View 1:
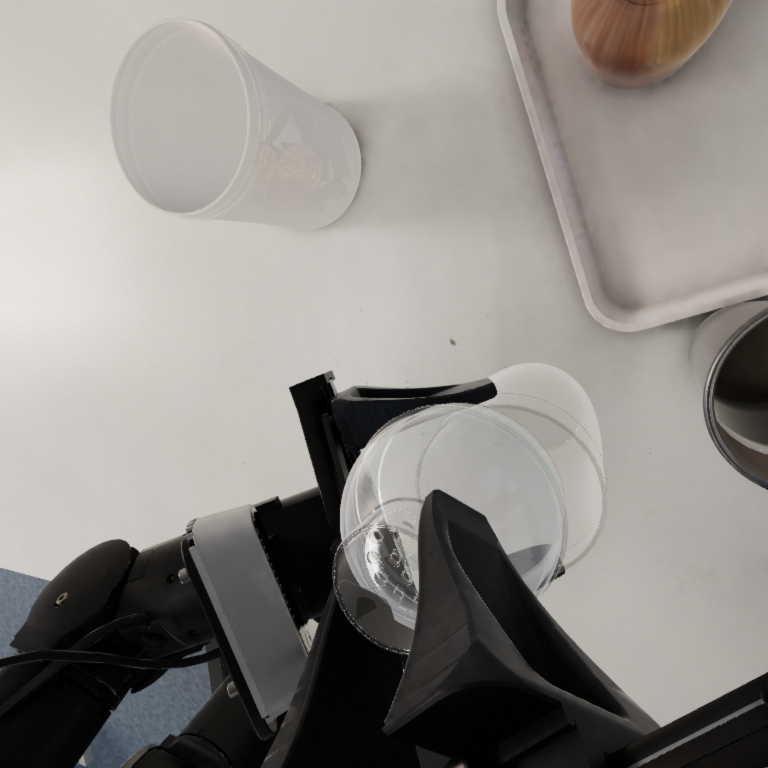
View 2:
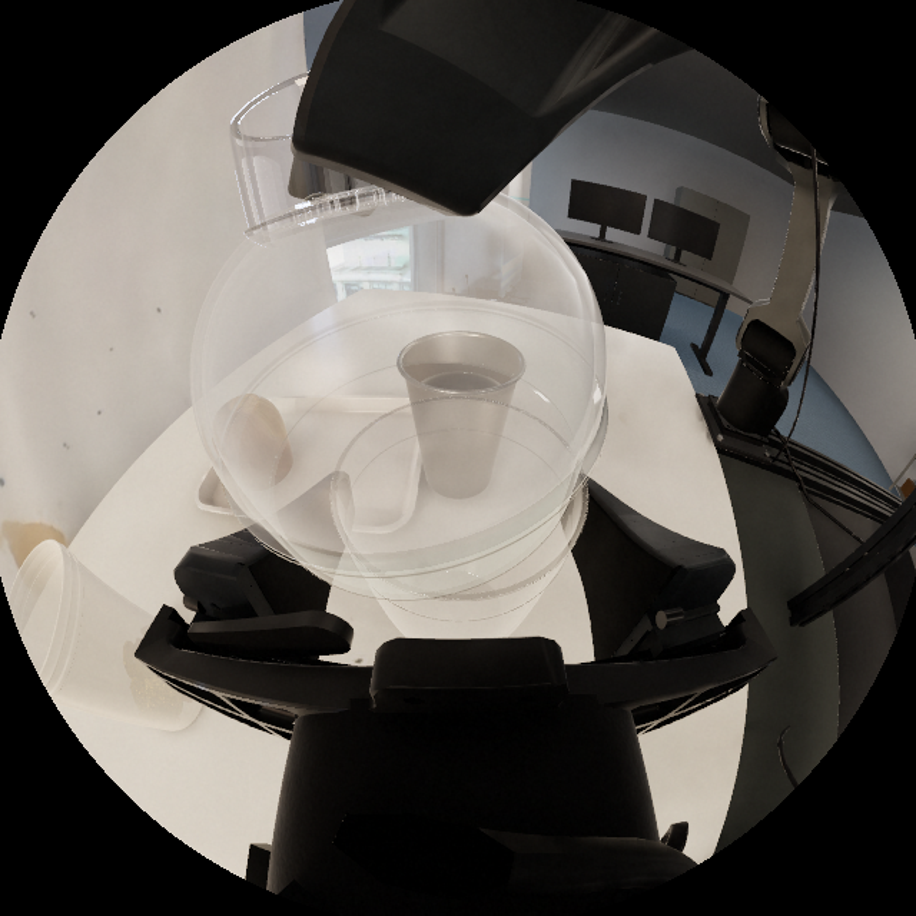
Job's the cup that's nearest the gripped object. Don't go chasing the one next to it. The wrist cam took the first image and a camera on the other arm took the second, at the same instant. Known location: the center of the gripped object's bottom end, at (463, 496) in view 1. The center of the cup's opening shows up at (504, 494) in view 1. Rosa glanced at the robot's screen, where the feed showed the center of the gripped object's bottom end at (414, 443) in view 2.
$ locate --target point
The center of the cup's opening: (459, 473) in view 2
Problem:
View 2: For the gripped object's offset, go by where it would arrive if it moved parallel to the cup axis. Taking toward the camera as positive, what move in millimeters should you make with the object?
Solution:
-9.5 mm

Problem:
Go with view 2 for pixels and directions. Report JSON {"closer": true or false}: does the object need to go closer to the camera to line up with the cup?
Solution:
{"closer": false}

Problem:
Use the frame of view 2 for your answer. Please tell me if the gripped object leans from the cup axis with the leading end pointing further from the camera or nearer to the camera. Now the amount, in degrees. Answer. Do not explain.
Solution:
Further, 1°
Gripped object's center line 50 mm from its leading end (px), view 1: (423, 549)
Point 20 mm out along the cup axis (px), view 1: (497, 514)
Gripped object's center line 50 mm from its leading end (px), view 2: (374, 238)
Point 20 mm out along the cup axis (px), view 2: (461, 426)
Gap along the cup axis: 23.1 mm
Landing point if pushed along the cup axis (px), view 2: (420, 497)
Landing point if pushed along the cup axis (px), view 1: (474, 475)

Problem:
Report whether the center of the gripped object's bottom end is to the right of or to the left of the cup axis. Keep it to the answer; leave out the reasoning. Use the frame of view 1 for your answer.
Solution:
Left

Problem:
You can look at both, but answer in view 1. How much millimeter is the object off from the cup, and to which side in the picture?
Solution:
15.6 mm to the left
